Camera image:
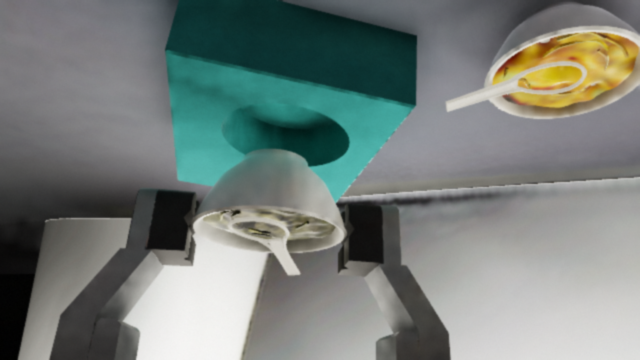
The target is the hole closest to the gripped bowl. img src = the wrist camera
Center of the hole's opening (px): [285, 139]
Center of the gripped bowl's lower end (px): [275, 163]
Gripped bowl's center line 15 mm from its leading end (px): [271, 211]
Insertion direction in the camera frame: [0.09, -0.91, 0.40]
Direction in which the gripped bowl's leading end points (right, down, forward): [0.03, -0.92, 0.40]
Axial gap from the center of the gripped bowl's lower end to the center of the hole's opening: 14.2 mm
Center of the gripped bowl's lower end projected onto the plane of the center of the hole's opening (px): [281, 122]

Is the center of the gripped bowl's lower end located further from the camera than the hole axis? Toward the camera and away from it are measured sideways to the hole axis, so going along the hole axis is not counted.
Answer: No

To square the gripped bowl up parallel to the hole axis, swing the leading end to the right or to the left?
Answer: Right

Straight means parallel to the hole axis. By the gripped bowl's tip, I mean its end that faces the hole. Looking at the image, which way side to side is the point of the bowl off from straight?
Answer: Left

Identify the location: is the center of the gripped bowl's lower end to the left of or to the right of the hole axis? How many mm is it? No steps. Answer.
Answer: 2.1 mm left

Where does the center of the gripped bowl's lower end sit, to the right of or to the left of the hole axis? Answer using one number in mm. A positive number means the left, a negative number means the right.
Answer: 2.1
